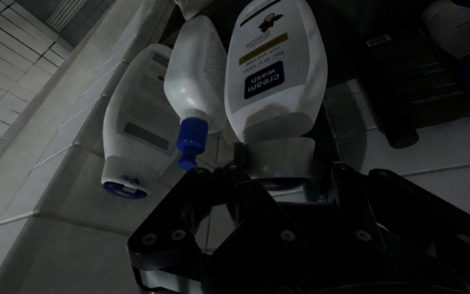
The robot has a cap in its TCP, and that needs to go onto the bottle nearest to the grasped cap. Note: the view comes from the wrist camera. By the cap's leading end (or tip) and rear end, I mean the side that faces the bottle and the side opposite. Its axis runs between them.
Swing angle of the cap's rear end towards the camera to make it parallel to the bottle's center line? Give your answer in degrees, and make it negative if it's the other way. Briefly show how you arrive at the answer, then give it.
If it were straight, the cap would be seen about 57° from end-on
It's seen about 77° from end-on
Its rear end leans 77 - 57 = 20° farther from the camera, so its leading end points closer to the camera
Answer: +20
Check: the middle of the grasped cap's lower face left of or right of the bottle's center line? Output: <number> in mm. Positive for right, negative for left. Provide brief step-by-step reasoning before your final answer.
Leading end at (274, 145), bottle at (273, 132)
Gap along the axis ≈ 11.2 mm
Pushed straight on, it lands at (273, 133)
Its miss has a component of 0.5 px left
Scale that way ≈ 1.27 px/mm
Offset = 0.5 / 1.27 = 0.4 mm
Answer: -0.4
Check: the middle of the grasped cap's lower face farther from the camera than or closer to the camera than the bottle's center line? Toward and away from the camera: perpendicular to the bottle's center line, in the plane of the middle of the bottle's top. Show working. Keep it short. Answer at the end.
Leading end at (274, 145), bottle at (273, 132)
Gap along the axis ≈ 11.2 mm
Pushed straight on, it lands at (273, 133)
Its miss has a component of 1.8 px farther from the camera
Scale that way ≈ 0.74 px/mm
Offset = 1.8 / 0.74 = 2.4 mm
Answer: farther
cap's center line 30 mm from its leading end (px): (275, 184)
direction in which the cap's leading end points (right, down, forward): [0.01, -0.97, 0.26]
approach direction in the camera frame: [0.06, -0.82, 0.57]
